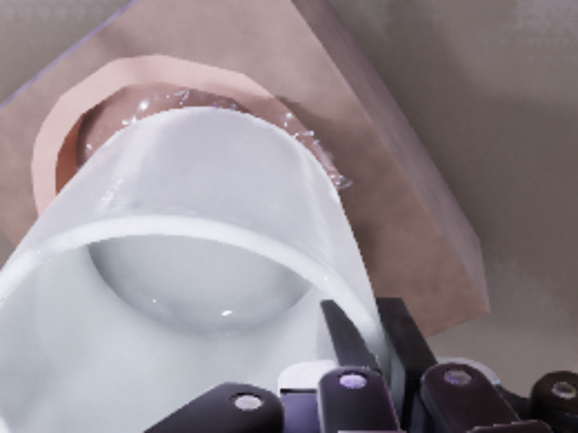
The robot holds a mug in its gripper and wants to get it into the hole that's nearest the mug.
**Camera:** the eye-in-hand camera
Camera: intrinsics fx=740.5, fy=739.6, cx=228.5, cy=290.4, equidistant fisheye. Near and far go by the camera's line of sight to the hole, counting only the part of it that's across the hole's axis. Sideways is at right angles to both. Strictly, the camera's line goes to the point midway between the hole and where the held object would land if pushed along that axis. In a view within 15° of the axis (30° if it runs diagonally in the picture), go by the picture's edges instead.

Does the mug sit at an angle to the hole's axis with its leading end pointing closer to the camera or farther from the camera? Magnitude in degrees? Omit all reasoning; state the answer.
3° farther

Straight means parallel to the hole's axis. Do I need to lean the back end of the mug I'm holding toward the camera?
No.

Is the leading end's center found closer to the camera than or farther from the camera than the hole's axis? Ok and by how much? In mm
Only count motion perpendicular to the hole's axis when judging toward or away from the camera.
9.6 mm closer

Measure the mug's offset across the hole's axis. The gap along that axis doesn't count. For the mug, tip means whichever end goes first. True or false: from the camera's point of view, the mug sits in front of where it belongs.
True

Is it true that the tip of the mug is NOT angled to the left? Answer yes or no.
no

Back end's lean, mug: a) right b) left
a

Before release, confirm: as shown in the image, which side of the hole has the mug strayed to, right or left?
Right

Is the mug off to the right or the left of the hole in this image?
The right
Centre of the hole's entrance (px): (178, 209)
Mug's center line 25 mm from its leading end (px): (200, 274)
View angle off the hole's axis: 35°
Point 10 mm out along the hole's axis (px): (170, 226)
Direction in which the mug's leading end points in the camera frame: [0.07, -0.61, 0.79]
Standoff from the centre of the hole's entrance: 13.8 mm
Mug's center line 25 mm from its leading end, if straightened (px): (189, 274)
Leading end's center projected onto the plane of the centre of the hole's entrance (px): (219, 197)
